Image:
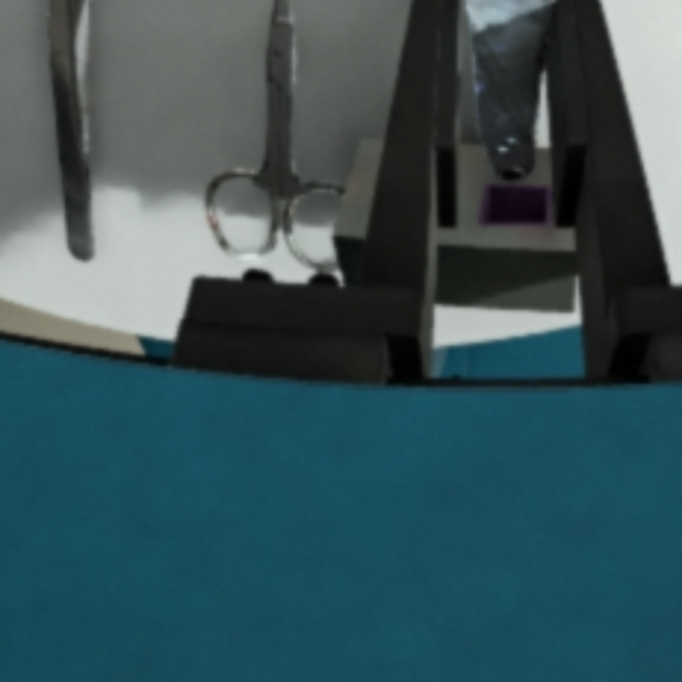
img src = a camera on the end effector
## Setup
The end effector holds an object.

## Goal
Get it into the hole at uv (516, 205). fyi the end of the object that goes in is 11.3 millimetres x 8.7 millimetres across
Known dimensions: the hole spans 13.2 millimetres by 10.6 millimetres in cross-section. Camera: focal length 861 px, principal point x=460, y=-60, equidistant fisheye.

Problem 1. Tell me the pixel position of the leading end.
x=510, y=170

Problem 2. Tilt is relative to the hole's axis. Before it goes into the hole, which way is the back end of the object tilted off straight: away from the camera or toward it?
The back end is tilted 9° toward the camera.

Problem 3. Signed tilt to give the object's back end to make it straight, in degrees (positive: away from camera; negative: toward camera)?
+9°

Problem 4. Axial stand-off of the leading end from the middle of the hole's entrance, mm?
1 mm

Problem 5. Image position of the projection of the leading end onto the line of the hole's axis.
x=516, y=202

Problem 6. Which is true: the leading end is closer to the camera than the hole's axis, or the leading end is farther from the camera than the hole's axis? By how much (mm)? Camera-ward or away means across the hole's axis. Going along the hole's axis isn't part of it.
farther, 10 mm

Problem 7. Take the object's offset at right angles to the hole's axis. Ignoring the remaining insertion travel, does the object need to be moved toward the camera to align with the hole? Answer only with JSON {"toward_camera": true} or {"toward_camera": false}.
{"toward_camera": true}

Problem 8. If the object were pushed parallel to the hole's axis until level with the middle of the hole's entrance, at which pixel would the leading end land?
x=511, y=173

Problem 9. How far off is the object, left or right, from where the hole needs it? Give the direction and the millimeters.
1 mm left

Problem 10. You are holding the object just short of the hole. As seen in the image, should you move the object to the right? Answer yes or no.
Yes

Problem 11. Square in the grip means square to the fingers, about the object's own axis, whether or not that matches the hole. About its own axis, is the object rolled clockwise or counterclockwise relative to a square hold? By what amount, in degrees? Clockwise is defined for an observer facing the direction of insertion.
0 degrees

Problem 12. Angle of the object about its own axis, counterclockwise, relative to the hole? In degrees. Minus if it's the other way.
5

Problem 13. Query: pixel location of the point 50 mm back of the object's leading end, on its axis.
x=509, y=13

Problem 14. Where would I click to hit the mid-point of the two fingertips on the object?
x=503, y=10

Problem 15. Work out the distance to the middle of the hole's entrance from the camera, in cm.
18.8 cm

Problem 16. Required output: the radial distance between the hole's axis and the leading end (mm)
10 mm
